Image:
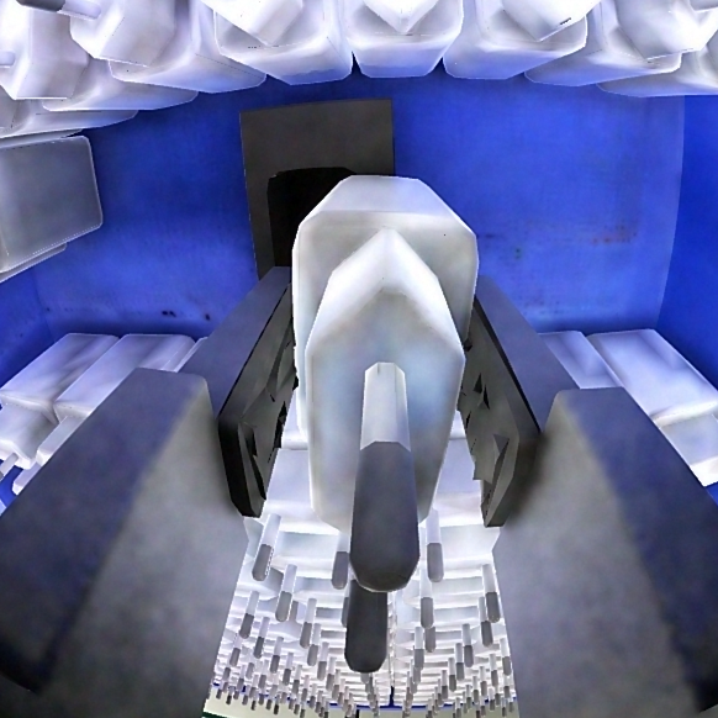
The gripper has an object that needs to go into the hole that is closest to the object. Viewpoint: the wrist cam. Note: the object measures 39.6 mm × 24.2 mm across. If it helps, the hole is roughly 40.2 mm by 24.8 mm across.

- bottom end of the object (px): [380, 250]
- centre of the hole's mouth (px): [316, 242]
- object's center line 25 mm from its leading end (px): [380, 283]
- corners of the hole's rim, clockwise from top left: [264, 171], [359, 165], [366, 310], [281, 311]
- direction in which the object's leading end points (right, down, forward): [0.04, -0.35, 0.94]
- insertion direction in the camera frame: [0.06, -0.37, 0.93]
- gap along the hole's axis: 1 mm
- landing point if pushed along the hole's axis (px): [380, 249]
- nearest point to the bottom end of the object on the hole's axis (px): [316, 243]
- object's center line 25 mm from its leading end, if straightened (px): [378, 285]
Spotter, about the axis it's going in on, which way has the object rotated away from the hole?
Clockwise
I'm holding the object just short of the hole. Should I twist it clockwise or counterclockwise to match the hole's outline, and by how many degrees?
Counterclockwise, 6 degrees.
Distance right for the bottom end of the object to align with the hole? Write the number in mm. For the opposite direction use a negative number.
-17
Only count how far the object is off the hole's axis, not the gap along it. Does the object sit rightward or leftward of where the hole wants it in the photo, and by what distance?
Rightward, 17 mm
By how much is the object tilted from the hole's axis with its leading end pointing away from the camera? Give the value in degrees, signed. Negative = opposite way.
1
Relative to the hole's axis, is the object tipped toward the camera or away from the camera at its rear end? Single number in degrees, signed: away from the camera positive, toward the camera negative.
-1
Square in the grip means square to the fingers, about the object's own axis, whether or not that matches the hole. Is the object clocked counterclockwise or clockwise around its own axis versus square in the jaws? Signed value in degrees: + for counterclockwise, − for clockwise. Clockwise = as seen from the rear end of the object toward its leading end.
-1
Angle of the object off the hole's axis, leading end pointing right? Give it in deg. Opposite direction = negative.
-1
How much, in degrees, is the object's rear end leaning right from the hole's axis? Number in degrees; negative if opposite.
1
